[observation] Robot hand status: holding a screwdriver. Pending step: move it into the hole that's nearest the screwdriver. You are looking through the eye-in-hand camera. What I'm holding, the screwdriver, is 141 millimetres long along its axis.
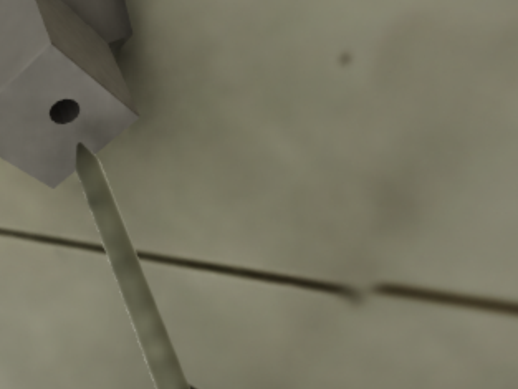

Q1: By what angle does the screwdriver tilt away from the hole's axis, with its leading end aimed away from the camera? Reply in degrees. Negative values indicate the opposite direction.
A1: 0

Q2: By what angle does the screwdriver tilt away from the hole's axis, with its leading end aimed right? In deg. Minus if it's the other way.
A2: -1

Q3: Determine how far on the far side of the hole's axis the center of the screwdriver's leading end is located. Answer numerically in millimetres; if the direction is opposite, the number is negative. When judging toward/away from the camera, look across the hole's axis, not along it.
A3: 3

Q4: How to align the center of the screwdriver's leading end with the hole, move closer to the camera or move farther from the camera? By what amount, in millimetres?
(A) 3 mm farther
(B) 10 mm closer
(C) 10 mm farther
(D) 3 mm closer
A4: D

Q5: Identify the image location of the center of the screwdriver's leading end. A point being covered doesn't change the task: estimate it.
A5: (79, 144)

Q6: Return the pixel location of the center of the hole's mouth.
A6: (64, 111)

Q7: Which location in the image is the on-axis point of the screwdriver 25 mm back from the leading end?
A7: (116, 240)

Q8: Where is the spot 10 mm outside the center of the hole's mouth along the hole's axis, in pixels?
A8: (76, 145)

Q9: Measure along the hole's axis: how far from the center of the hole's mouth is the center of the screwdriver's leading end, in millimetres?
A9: 7 mm

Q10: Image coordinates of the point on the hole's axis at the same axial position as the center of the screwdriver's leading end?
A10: (72, 134)

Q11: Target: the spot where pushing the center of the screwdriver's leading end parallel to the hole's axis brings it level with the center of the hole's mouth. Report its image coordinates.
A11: (71, 122)

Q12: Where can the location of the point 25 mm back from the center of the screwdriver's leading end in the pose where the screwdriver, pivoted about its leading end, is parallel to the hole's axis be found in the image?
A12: (113, 240)
